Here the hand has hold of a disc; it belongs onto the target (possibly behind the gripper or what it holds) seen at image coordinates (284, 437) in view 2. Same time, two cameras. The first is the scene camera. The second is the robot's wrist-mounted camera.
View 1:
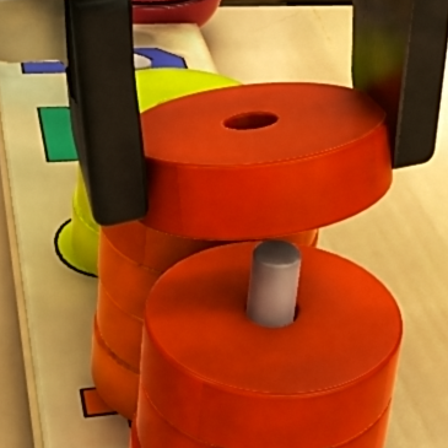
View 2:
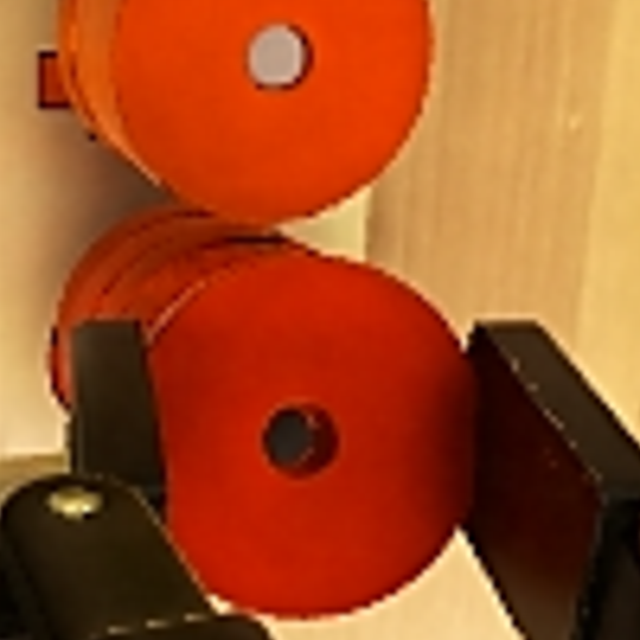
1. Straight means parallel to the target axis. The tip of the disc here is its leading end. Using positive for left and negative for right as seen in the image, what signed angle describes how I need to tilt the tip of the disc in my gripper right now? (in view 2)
6.9°

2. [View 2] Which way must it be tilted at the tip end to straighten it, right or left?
left

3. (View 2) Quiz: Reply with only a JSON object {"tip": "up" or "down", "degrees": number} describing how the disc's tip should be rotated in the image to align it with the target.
{"tip": "up", "degrees": 12.7}

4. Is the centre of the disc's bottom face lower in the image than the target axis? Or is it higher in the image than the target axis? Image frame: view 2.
Higher

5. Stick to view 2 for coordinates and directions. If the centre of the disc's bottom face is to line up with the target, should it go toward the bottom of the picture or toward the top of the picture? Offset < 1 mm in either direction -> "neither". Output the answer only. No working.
Down
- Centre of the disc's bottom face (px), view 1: [261, 189]
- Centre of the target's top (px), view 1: [277, 251]
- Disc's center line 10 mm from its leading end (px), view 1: [255, 120]
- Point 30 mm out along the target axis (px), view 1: [299, 59]
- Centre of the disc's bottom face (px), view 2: [288, 431]
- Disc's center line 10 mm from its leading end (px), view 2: [306, 439]
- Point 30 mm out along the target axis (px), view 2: [378, 530]
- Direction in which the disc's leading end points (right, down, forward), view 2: [-0.06, -0.10, 0.99]
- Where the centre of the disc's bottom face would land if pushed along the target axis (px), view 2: [266, 410]
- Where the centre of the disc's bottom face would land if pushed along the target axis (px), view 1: [255, 239]

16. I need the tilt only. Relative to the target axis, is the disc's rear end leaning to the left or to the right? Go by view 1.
Left

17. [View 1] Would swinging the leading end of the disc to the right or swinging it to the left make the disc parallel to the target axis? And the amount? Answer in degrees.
Left, 10.4 degrees
